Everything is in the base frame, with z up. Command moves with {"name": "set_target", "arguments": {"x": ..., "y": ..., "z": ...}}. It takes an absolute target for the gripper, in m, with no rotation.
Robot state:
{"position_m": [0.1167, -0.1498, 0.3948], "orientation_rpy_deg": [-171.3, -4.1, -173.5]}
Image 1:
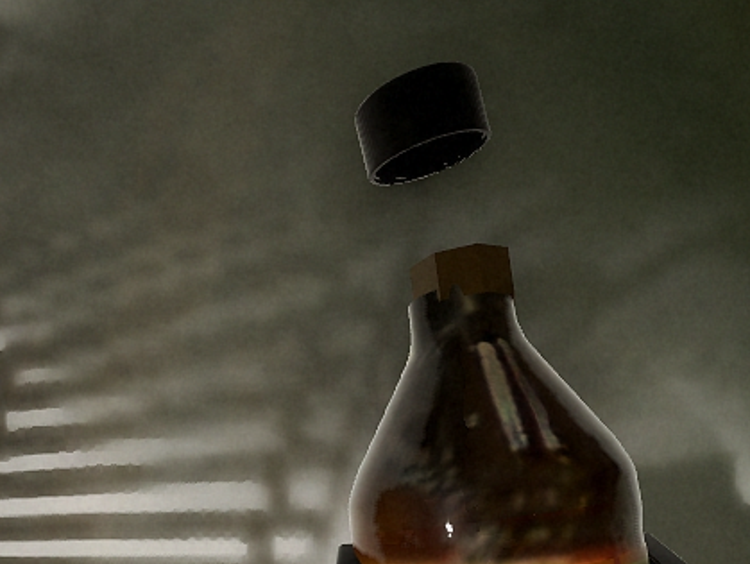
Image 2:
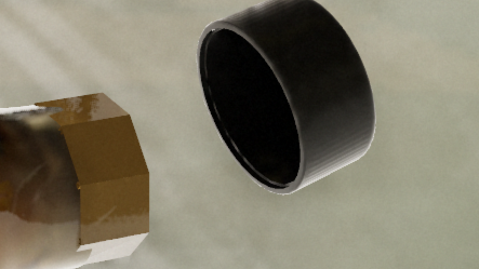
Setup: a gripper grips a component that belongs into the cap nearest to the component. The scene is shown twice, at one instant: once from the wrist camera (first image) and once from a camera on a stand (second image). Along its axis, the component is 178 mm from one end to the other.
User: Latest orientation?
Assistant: [-171.3, -4.1, -173.5]
